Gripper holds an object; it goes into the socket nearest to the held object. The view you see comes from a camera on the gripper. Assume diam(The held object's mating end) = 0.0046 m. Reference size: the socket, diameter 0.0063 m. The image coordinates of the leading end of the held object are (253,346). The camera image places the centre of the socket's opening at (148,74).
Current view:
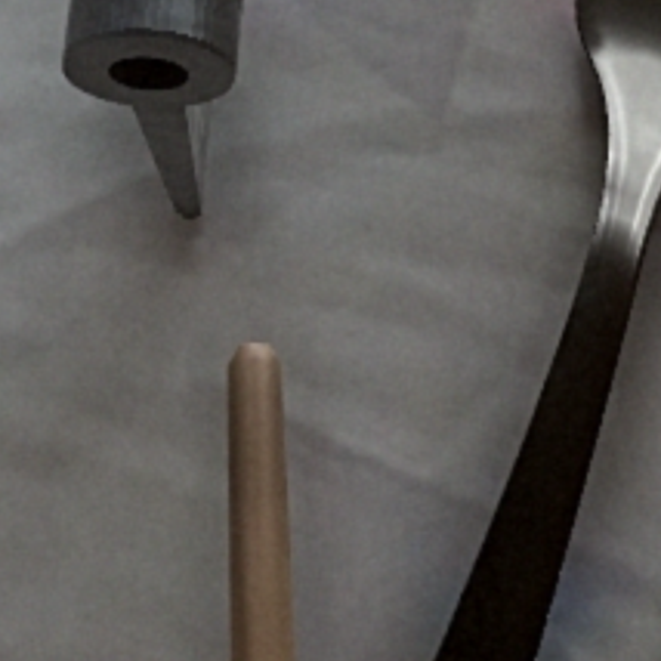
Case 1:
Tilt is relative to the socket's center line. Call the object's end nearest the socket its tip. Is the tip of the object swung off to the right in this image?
No.
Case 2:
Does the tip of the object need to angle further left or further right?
Further right
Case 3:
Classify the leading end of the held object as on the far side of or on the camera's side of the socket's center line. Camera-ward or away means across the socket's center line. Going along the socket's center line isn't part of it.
Camera's side
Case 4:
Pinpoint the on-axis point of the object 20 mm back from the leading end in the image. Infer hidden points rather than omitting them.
(262,618)
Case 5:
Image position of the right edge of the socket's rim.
(189,76)
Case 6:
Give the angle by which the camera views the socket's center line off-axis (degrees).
64°
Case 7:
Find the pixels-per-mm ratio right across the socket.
12.8
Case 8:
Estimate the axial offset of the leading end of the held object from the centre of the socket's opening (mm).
23 mm
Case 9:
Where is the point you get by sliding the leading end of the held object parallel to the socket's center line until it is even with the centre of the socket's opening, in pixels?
(275,65)
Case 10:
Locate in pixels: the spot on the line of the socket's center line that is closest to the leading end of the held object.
(121,347)
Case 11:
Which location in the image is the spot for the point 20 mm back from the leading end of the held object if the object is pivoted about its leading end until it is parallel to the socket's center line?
(233,617)
